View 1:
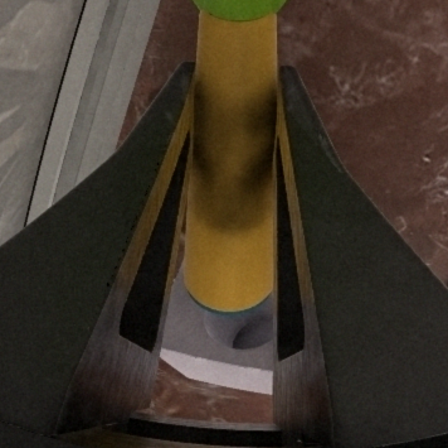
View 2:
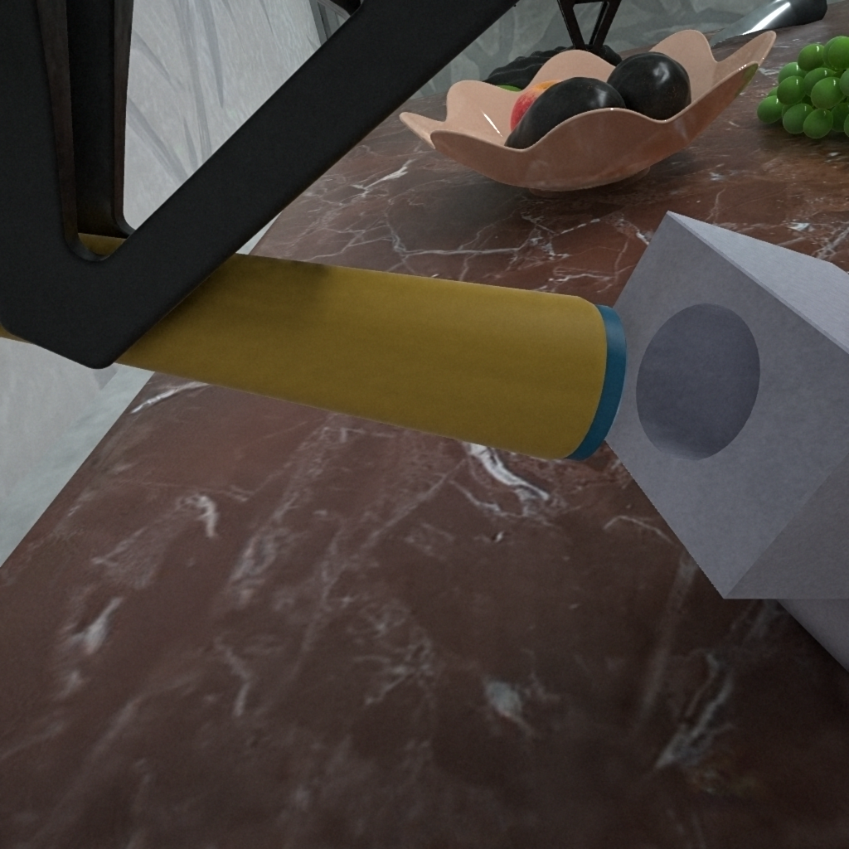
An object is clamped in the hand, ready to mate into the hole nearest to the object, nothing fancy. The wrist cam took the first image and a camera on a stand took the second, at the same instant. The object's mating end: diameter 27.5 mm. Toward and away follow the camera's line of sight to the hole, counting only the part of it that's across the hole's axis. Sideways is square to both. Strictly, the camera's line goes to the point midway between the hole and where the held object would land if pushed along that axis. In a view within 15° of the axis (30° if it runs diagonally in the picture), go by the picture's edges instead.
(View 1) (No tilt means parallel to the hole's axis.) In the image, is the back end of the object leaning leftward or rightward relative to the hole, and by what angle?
Rightward, 15°
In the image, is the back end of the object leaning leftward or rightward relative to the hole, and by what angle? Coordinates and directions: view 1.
Rightward, 15°
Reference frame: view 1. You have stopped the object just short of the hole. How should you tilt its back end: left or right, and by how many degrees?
Left, 15°
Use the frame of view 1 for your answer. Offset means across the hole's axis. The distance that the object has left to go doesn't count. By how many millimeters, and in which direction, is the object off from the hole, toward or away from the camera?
3.1 mm away from the camera
